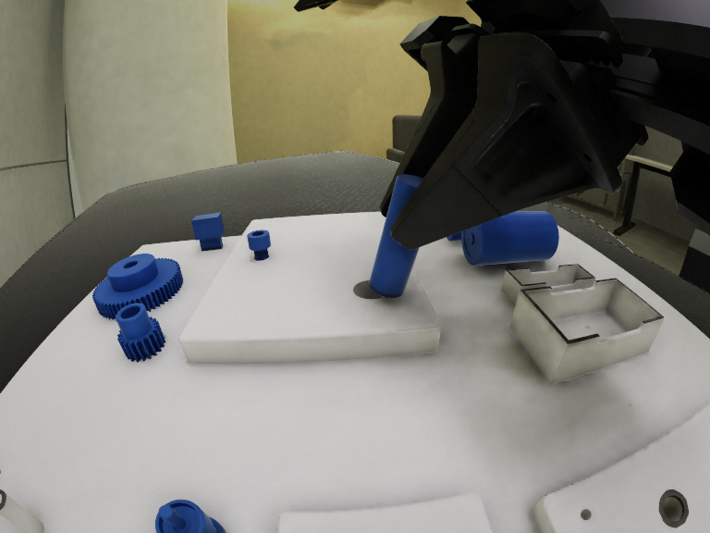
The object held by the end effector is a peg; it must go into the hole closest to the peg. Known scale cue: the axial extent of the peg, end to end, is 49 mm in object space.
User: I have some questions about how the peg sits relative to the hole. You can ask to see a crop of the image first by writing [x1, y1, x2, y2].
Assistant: [270, 130, 490, 350]
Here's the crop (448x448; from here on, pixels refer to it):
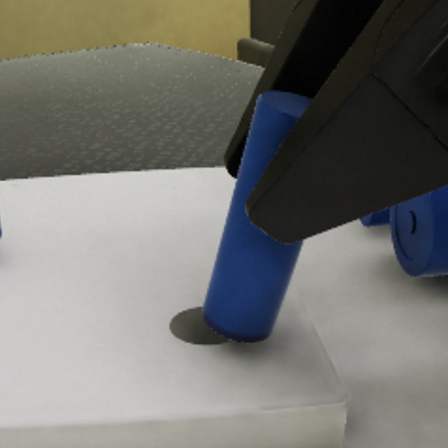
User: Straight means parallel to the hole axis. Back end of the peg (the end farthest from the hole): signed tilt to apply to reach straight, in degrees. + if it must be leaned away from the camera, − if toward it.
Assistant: 6°
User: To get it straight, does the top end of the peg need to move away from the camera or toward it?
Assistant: Away
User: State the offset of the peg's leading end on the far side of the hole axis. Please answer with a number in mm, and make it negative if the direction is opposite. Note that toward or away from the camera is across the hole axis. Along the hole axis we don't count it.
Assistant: -4
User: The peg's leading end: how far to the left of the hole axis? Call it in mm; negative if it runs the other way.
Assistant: -7
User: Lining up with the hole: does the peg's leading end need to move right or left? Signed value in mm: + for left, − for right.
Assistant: 7
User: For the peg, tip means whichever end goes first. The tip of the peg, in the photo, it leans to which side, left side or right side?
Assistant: left
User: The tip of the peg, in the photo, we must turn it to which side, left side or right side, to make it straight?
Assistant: right
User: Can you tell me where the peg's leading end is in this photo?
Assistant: [237, 320]
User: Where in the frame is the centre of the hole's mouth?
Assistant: [207, 324]
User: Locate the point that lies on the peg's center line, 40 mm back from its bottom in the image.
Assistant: [288, 150]
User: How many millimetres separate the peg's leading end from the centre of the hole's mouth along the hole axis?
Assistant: 4 mm
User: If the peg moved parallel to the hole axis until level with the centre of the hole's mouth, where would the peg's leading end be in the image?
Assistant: [237, 334]
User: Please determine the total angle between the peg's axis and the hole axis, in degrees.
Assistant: 14 deg
